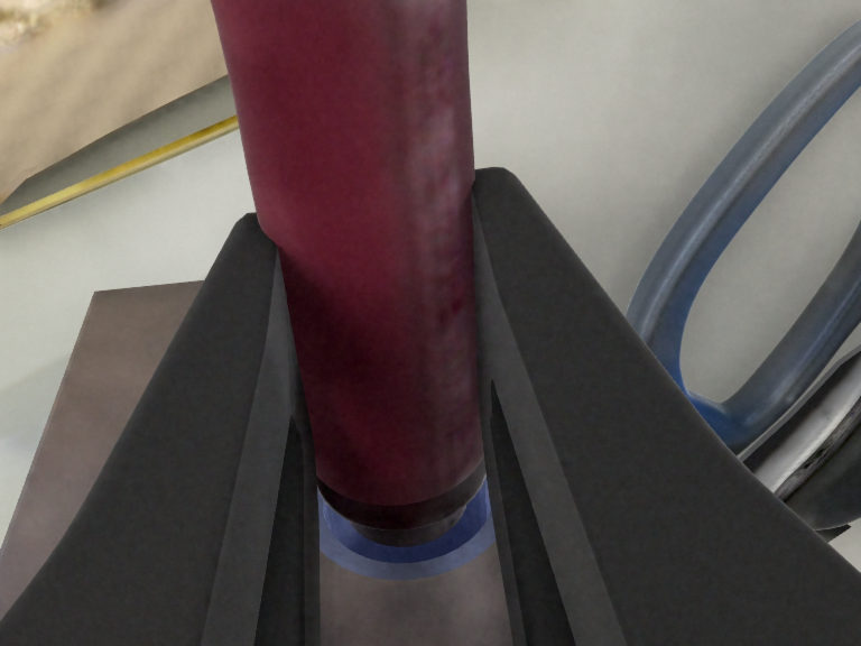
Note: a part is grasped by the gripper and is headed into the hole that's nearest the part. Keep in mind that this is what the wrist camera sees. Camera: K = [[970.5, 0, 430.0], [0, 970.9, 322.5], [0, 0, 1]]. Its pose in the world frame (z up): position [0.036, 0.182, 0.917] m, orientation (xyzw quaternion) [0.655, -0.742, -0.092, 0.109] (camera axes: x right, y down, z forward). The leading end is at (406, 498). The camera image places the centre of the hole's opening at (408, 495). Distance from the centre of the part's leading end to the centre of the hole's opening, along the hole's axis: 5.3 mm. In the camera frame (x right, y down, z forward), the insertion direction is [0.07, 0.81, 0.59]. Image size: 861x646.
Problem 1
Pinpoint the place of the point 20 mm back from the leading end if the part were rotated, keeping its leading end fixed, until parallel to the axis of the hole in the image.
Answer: (385, 329)
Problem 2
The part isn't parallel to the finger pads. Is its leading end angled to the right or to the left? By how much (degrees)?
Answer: 1 degree right
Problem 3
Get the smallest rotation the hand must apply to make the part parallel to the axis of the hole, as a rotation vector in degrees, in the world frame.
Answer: [0, 3, 0]
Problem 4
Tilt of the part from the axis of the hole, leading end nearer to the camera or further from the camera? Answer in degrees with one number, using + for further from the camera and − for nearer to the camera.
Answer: 3
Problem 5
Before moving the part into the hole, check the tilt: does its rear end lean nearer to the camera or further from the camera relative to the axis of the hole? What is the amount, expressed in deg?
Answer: 3 degrees nearer
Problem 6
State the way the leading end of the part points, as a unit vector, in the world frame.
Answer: [-0.92, 0.03, -0.39]
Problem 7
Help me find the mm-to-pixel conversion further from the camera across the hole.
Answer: 7.1
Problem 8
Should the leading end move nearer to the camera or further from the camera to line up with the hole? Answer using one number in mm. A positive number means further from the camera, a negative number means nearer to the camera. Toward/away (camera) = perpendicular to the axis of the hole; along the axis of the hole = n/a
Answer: 5.4
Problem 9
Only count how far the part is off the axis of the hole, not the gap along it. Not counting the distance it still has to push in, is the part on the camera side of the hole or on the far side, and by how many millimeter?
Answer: On the camera side, 5.4 mm.
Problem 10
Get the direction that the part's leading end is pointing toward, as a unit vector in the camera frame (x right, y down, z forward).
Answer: [0.07, 0.77, 0.63]
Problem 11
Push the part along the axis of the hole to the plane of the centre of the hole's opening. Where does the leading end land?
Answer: (410, 536)
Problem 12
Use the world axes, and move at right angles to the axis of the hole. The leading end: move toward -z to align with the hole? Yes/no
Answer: Yes
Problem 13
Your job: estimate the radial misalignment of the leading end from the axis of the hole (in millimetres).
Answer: 5.4
